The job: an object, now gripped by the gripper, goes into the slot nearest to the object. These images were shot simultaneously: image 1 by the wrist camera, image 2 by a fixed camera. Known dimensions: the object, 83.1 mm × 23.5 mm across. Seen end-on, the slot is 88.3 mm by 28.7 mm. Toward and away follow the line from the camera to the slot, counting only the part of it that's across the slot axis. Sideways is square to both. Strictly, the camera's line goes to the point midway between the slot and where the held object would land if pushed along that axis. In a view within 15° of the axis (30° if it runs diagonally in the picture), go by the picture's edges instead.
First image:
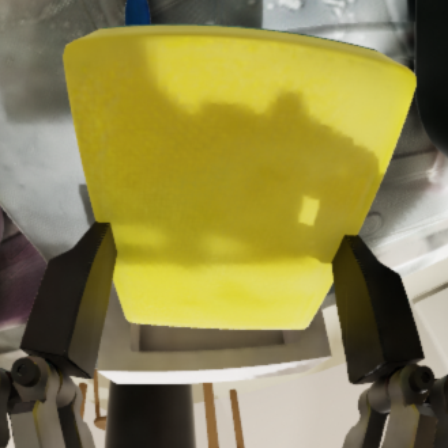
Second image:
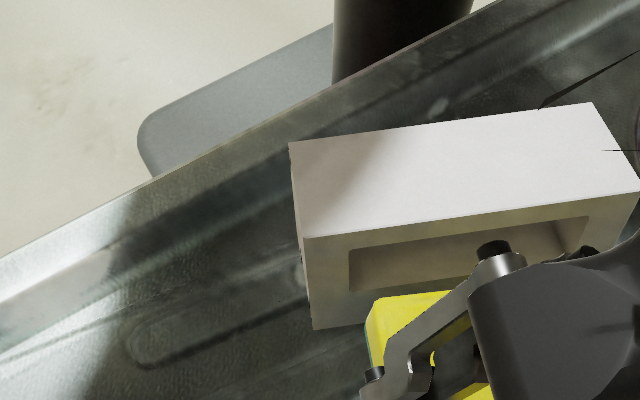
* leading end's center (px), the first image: [218, 308]
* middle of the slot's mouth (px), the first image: [216, 323]
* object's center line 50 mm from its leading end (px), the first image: [226, 232]
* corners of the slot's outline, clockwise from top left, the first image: [131, 299], [293, 293], [302, 341], [129, 352]
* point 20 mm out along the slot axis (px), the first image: [219, 309]
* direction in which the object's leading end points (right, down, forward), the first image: [-0.04, 0.72, 0.69]
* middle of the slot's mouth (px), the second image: [465, 255]
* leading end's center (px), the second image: [479, 296]
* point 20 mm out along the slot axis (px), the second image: [482, 301]
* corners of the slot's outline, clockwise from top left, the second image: [348, 249], [591, 214], [570, 259], [349, 292]
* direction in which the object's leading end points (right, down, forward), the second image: [-0.15, -0.86, 0.48]
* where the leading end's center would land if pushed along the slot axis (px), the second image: [465, 257]
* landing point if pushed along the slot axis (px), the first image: [215, 319]
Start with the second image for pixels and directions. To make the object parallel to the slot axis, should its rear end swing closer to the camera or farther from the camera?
closer
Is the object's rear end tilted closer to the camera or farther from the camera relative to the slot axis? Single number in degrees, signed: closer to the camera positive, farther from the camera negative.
-10
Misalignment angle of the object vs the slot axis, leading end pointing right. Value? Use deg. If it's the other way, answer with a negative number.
3
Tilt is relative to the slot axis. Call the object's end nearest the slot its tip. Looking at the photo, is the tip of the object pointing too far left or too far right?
It's pointing too far right.
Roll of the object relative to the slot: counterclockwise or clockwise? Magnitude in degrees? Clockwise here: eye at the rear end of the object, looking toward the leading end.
clockwise, 6°
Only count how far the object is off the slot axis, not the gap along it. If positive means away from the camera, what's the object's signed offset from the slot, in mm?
+1.9 mm
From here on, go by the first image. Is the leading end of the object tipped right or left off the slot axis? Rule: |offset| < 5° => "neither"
neither
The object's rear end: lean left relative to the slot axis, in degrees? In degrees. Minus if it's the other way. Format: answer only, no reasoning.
3
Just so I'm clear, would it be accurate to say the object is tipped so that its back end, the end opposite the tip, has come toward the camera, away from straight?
No
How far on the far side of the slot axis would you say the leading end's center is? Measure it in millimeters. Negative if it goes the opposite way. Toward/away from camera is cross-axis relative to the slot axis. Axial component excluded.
1.8
